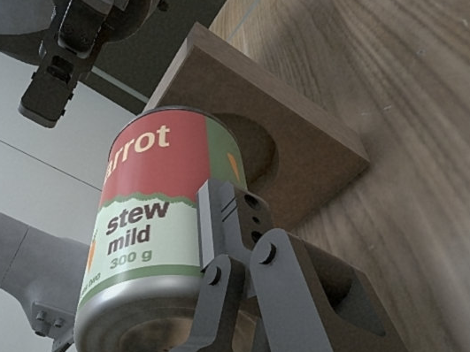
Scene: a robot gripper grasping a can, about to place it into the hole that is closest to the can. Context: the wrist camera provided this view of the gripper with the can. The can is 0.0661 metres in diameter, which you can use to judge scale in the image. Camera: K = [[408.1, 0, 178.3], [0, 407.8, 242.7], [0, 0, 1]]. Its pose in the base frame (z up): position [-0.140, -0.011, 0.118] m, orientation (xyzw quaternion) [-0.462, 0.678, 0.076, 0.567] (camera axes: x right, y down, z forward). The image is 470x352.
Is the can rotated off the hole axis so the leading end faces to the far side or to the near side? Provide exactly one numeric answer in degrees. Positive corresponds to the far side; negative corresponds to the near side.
0
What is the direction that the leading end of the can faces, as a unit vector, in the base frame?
[1.00, 0.04, 0.06]
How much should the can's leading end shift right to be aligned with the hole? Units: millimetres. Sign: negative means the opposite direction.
+23.7
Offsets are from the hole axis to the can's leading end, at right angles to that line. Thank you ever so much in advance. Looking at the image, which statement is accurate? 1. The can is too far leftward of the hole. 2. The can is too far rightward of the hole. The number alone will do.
1
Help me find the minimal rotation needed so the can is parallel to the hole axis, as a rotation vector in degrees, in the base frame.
[0, 3, -2]
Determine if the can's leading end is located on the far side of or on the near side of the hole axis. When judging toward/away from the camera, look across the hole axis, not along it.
near side
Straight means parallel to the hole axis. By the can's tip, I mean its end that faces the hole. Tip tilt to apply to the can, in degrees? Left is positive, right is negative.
-4°
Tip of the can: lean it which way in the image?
Right
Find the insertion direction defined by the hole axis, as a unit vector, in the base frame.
[1.00, 0.00, 0.00]
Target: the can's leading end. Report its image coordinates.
[175, 167]
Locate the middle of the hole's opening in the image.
[219, 166]
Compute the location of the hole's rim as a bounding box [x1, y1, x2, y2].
[162, 112, 278, 210]
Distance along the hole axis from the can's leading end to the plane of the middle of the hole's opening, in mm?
31.8 mm
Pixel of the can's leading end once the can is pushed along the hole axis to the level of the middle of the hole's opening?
[179, 134]
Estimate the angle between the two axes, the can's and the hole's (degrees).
4°
